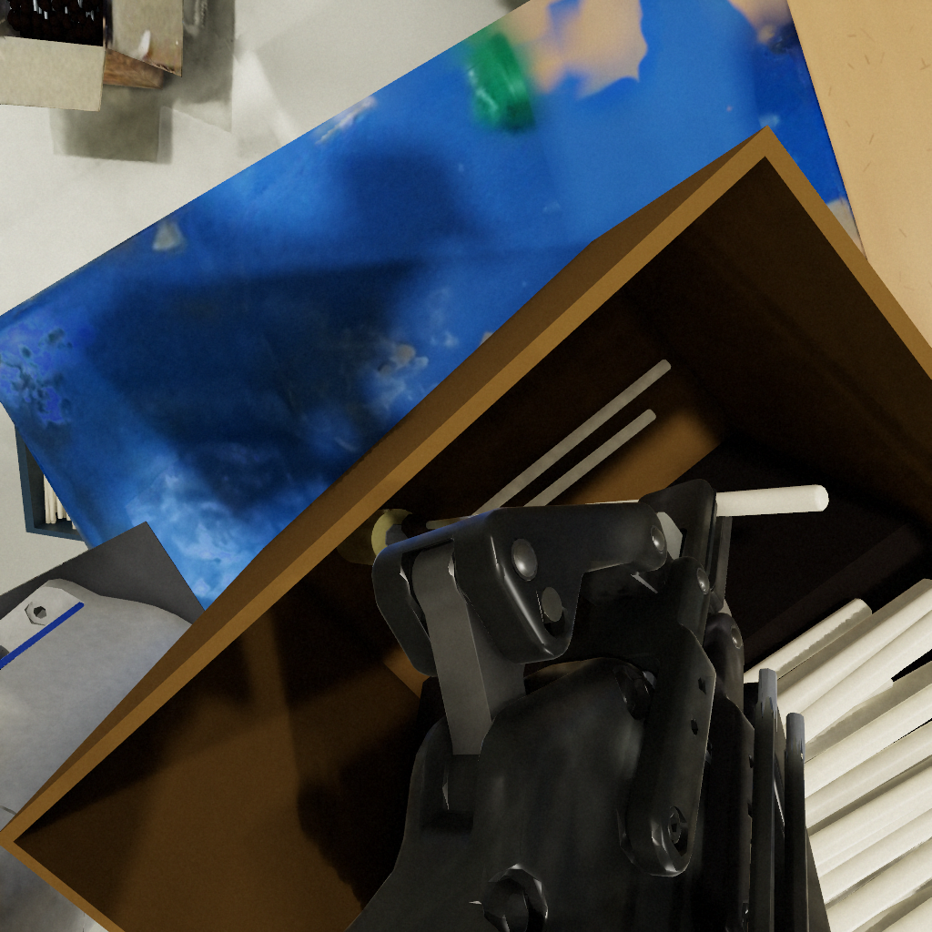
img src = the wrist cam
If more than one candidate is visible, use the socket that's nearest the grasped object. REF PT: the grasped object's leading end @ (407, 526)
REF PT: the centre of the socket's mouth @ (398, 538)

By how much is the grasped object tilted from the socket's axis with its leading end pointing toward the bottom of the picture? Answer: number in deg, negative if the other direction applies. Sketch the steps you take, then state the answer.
Leading end at (407, 526)
50 mm back along its center line: (466, 522)
If it were straight, that would be at (460, 526)
The difference has a component of 4.3 px toward the top of the picture
At about 2.37 px/mm, that's 4.3 / 2.37 = 1.8 mm
Its back end leans asin(1.8 / 50) = 2° that way, so its leading end points toward the bottom of the picture
So: 2

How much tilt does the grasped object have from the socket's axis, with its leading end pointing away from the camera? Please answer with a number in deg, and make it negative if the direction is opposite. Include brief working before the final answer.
If it were straight, the grasped object would be seen about 27° from end-on
It's seen about 30° from end-on
Its back end leans 30 - 27 = 3° further from the camera, so its leading end points nearer to the camera
So: -3

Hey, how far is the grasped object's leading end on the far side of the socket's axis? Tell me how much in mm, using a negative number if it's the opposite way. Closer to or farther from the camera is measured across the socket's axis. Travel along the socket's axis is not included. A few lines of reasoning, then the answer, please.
Leading end at (407, 526), socket at (398, 538)
Gap along the axis ≈ 2.1 mm
Pushed straight in, it lands at (405, 526)
Its miss has a component of 6.9 px further from the camera
Scale that way ≈ 1.84 px/mm
Offset = 6.9 / 1.84 = 3.8 mm
So: 3.8
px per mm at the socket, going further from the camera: 1.9
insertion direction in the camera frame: [-0.53, 0.08, 0.84]
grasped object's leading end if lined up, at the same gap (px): (400, 538)
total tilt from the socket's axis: 4 deg
